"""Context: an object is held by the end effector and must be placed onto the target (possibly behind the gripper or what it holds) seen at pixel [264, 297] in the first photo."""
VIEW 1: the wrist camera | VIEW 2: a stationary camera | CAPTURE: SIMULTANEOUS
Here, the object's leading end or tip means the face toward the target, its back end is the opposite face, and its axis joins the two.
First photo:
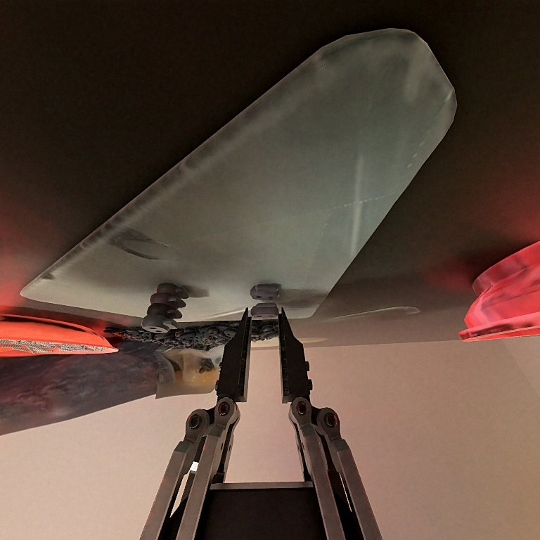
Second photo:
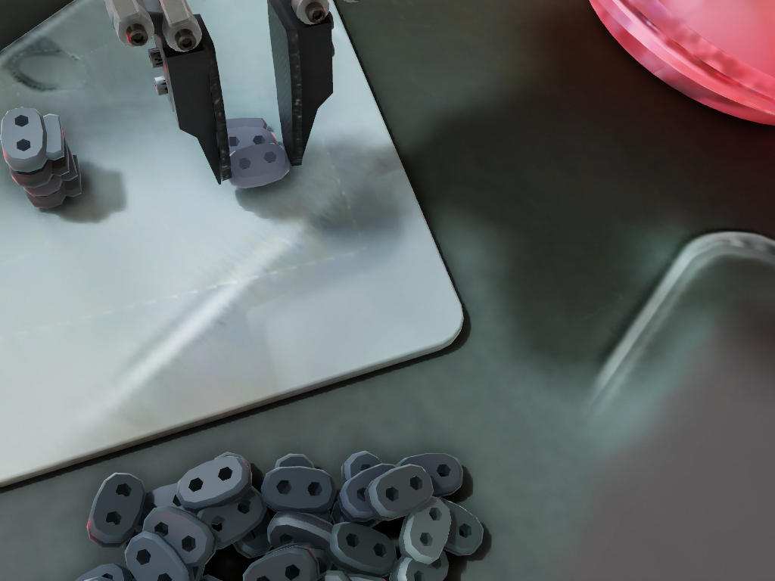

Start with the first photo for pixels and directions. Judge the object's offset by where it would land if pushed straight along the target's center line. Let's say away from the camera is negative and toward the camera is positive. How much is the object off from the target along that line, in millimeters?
-14 mm
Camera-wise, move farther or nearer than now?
Nearer
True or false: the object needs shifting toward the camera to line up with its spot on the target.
True
